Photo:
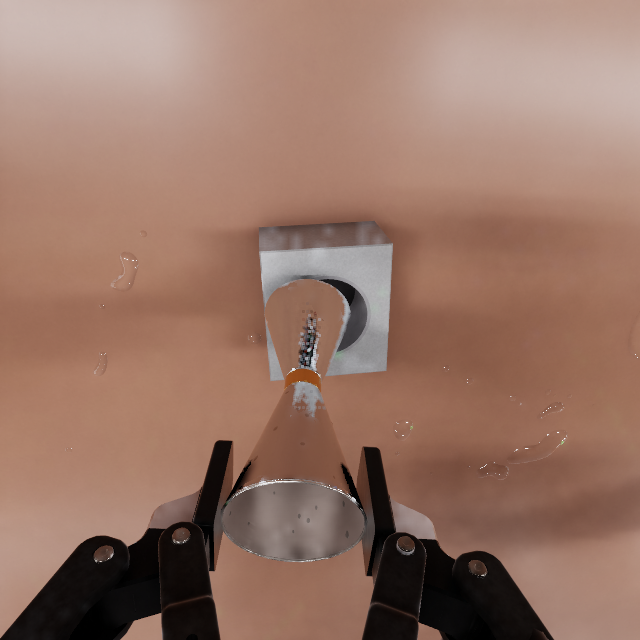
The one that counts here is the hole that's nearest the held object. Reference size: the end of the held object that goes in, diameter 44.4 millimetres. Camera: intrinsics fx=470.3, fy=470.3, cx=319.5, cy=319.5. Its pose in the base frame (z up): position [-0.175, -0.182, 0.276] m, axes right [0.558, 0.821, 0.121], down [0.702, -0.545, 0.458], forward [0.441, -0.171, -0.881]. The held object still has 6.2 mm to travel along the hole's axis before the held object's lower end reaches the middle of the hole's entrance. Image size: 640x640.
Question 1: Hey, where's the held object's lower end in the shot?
[307, 315]
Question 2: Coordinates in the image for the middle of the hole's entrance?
[326, 318]
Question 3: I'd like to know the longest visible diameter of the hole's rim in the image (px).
84
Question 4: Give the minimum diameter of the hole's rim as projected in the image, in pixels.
74
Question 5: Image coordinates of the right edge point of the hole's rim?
[366, 307]
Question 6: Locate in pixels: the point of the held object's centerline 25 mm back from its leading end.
[305, 345]
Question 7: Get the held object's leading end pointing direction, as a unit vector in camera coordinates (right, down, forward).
[0.02, -0.59, 0.81]
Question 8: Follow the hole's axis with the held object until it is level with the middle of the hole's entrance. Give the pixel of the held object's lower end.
[306, 309]
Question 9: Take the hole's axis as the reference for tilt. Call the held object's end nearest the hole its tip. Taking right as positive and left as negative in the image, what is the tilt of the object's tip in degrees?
9.6°
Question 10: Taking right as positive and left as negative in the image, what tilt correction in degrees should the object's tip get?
-9.6°
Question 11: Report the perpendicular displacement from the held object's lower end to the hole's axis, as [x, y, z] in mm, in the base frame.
[10.5, 5.5, 0.0]
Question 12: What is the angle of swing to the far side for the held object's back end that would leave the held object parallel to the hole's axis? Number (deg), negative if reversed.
-7.0
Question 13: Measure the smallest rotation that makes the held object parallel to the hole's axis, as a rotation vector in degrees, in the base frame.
[-12, -3, 0]
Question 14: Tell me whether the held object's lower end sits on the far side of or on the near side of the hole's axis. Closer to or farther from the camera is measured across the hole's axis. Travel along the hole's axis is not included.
near side
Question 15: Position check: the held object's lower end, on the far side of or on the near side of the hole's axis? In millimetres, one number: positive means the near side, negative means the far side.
+8
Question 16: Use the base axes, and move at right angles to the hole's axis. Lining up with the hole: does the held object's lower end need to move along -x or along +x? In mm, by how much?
11 mm +x
